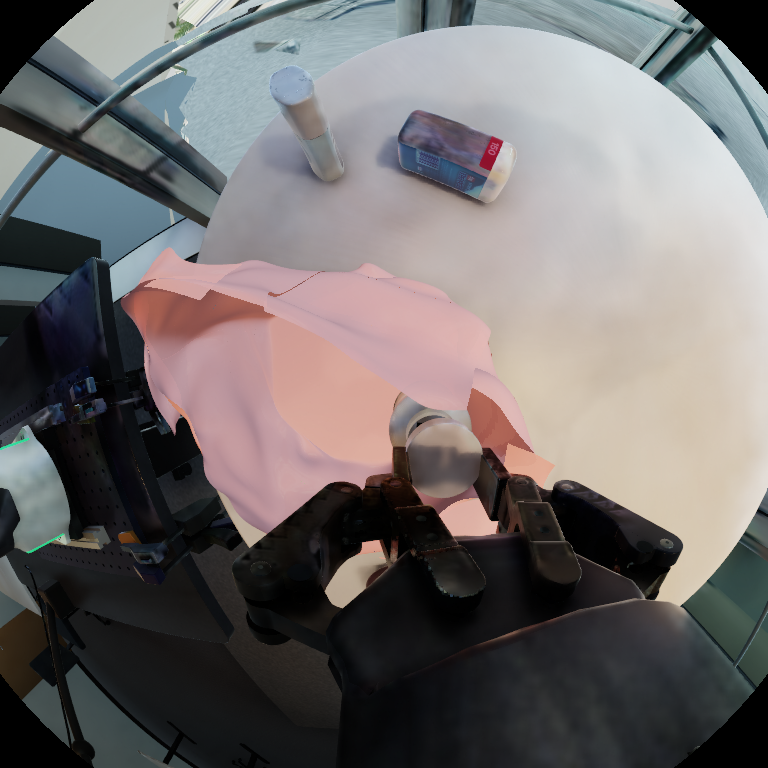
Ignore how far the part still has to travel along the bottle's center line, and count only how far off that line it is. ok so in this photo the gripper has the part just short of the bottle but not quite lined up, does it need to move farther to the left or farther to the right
farther to the left
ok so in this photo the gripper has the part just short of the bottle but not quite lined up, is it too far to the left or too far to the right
too far to the right
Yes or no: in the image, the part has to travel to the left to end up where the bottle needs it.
Yes
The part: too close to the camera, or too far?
Too far
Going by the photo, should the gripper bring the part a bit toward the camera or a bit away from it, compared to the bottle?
A bit toward the camera, 2 mm.
